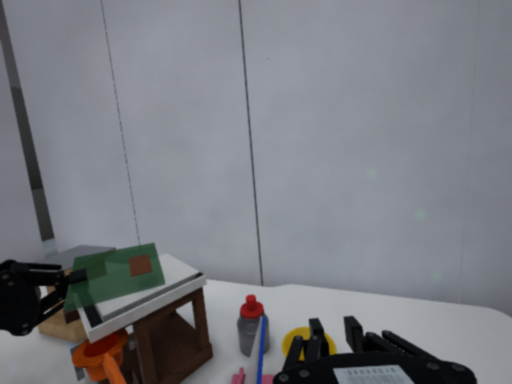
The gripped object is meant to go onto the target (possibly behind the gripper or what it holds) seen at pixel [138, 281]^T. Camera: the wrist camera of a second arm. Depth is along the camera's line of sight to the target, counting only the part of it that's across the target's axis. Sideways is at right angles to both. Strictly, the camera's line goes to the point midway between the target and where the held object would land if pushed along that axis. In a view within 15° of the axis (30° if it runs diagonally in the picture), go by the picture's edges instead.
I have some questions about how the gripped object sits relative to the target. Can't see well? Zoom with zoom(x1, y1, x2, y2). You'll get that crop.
zoom(0, 84, 300, 384)
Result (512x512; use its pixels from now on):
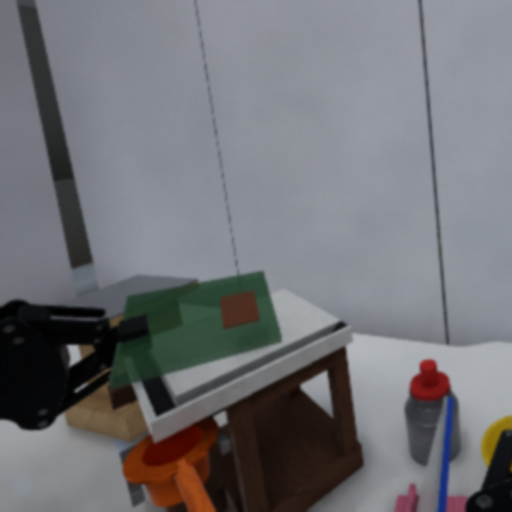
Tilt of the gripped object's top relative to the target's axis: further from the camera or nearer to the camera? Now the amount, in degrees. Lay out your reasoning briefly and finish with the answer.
If it were straight, the gripped object would be seen about 68° from end-on
It's seen about 52° from end-on
Its top leans 68 - 52 = 16° nearer to the camera, so its bottom points further from the camera
So: 16° nearer
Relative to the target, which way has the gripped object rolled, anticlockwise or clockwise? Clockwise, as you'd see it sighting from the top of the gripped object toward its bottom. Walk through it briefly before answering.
Across its bottom, its midline runs from (120, 340) to (271, 305)
Matched to the target, that would run from (121, 352) to (267, 297)
So it's rolled about 15° clockwise
So: Clockwise
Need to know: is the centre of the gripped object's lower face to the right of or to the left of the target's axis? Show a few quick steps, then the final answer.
Bottom at (202, 321), target at (236, 336)
Gap along the axis ≈ 28.0 mm
Pushed straight on, it lands at (208, 354)
Its miss has a component of 31.0 px to the left
Scale that way ≈ 1.4 px/mm
Offset = 31.0 / 1.4 = 22.1 mm
So: Left
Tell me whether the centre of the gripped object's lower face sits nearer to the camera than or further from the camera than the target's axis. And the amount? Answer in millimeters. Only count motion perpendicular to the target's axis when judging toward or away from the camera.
Hard to tell from this view: somewhere between 22.0 mm nearer and 7.0 mm nearer. I'd look again from closer, or from another side.
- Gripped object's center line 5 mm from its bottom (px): (201, 316)
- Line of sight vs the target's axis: 66°
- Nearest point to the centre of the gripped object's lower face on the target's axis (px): (231, 306)
